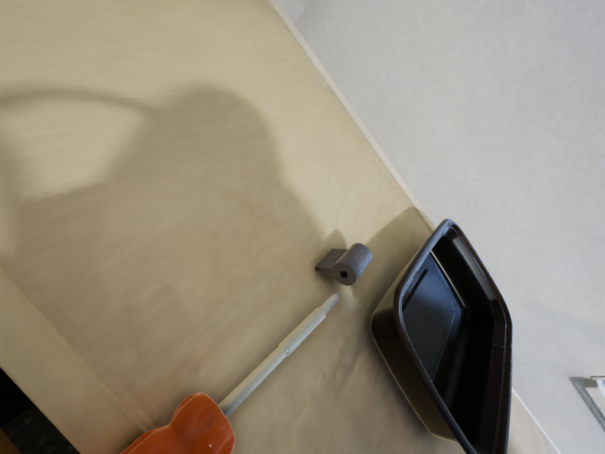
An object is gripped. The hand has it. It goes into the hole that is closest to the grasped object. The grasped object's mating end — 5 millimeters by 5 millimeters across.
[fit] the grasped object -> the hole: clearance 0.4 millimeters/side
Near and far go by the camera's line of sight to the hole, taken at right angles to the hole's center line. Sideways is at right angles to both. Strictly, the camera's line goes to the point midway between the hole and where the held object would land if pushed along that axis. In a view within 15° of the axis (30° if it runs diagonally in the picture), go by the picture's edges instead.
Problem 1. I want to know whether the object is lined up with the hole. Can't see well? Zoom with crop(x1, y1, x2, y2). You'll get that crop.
crop(300, 250, 400, 350)
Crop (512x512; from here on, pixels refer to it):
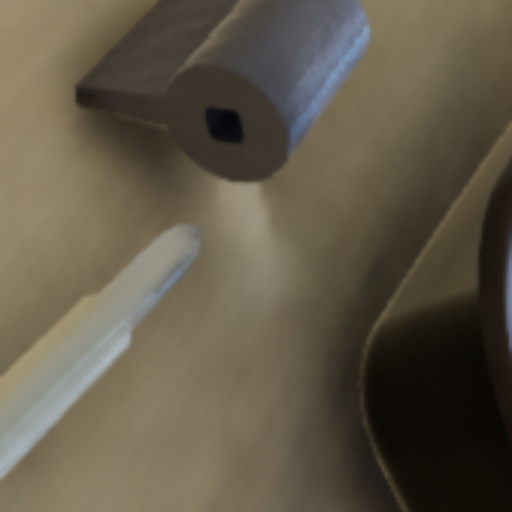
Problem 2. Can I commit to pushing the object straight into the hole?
Not yet. Swing the object's rear end 6° right, pivoting on its leading end. Twist it 14° counterclockwise, as seen from its rear end. Move the object 5.7 mm left and 0.6 mm closer to the camera. Then slide it straight in.
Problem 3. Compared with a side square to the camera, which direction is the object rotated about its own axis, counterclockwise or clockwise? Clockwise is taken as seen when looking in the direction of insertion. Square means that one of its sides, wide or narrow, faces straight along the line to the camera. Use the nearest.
counterclockwise
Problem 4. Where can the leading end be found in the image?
[197, 229]
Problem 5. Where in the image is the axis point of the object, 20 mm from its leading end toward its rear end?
[113, 313]
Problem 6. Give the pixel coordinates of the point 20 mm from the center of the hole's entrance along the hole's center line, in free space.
[159, 206]
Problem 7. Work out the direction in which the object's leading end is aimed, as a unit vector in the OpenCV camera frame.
[0.62, -0.35, 0.71]
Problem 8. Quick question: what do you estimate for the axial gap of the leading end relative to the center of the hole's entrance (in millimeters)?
18.3
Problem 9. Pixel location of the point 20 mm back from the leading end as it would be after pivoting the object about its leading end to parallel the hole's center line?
[125, 326]
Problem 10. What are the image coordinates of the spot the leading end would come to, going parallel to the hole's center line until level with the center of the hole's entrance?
[254, 153]
